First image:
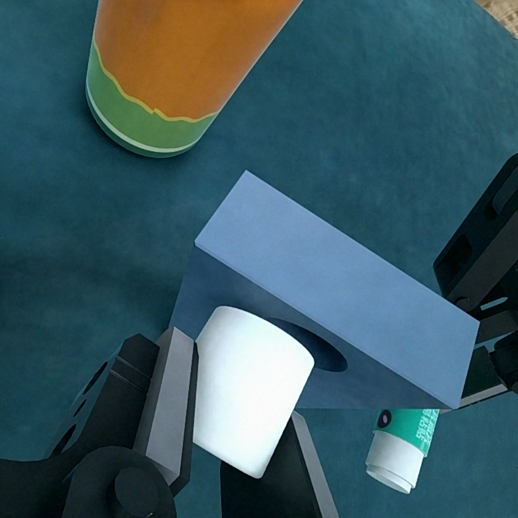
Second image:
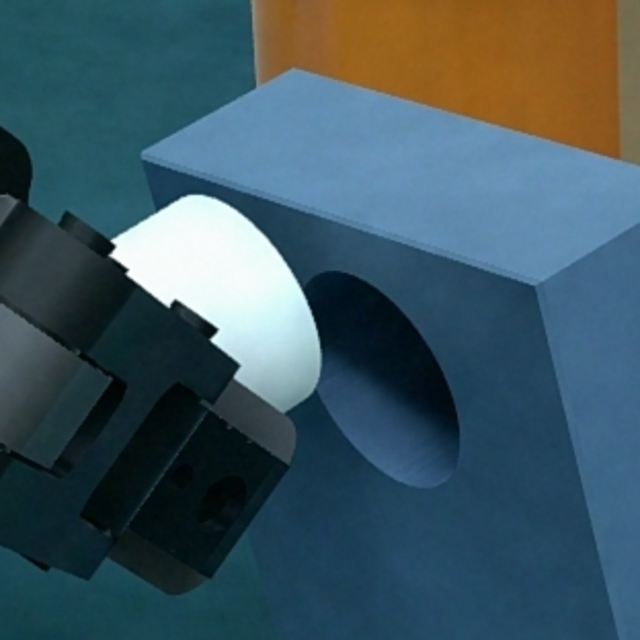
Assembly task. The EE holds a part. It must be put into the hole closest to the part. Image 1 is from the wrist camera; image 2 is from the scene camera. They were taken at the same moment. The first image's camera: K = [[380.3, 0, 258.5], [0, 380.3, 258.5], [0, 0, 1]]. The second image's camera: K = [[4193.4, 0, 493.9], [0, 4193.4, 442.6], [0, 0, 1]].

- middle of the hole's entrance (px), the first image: [299, 345]
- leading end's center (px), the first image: [263, 337]
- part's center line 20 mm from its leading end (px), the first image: [217, 422]
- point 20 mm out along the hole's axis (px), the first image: [264, 419]
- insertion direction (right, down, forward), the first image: [0.47, -0.77, 0.44]
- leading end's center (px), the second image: [243, 298]
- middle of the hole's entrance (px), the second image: [377, 380]
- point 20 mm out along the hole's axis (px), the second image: [234, 467]
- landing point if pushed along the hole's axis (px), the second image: [289, 272]
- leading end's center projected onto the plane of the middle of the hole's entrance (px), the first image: [276, 313]

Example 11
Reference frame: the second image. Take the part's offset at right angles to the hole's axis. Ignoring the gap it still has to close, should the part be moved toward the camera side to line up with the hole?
Yes

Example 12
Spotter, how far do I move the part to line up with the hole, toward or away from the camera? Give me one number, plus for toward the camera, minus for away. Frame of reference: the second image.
+4.4 mm

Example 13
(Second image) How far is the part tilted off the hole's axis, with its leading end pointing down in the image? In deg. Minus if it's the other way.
-1

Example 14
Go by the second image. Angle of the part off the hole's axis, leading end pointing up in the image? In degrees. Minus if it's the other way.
+1

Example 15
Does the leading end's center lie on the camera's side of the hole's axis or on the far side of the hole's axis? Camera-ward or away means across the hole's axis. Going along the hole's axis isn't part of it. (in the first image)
camera's side

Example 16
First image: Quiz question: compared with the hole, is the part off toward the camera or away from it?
Toward it
